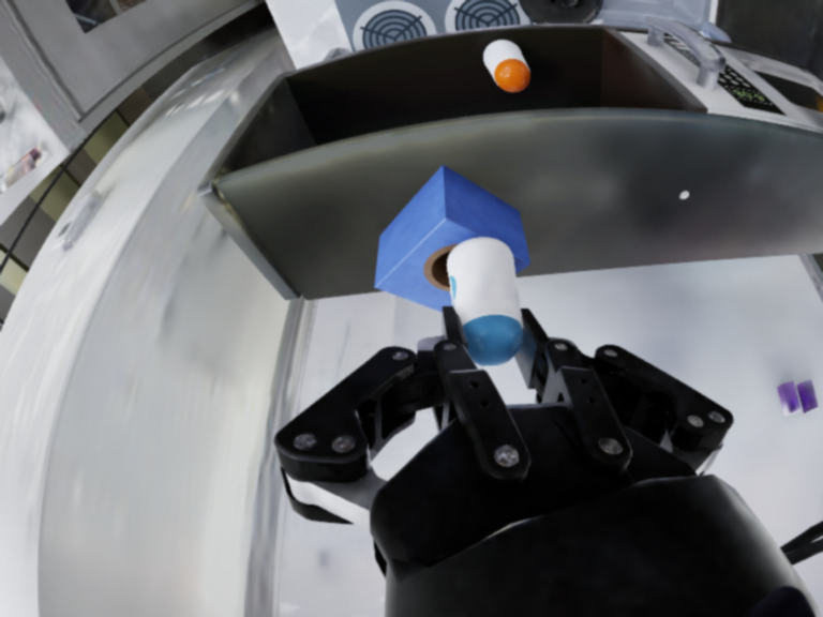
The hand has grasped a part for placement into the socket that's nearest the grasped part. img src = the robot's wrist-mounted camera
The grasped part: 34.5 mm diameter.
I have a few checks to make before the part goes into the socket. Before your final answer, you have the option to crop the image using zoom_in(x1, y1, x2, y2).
zoom_in(310, 180, 560, 430)
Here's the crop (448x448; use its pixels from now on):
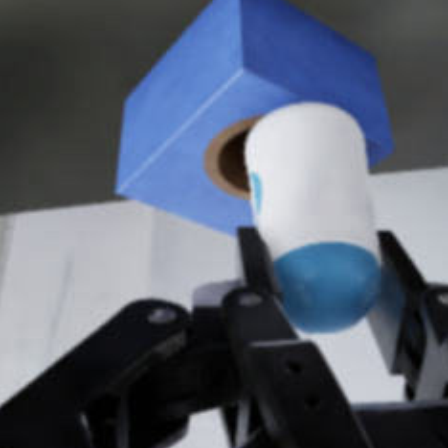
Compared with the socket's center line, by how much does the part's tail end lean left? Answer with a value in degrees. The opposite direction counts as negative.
-2
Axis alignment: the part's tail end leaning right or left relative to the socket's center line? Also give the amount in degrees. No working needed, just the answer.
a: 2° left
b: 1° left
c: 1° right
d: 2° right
d
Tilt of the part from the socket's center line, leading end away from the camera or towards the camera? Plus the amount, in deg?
Away, 6°
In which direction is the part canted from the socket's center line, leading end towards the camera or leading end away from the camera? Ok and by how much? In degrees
Away, 6°
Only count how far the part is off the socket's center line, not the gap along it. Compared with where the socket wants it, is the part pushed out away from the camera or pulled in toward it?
Pulled in
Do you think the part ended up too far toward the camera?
Yes
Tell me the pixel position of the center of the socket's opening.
[276, 162]
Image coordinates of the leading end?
[303, 142]
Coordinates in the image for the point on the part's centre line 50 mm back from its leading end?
[324, 290]
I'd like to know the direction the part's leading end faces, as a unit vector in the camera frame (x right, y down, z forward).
[0.02, -0.80, 0.61]
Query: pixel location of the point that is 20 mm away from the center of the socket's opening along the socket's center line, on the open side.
[280, 217]
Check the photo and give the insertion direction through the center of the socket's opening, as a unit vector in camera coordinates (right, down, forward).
[0.03, -0.85, 0.52]
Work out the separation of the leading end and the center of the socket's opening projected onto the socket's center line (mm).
3.6 mm
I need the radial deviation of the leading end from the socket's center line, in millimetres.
15.8 mm
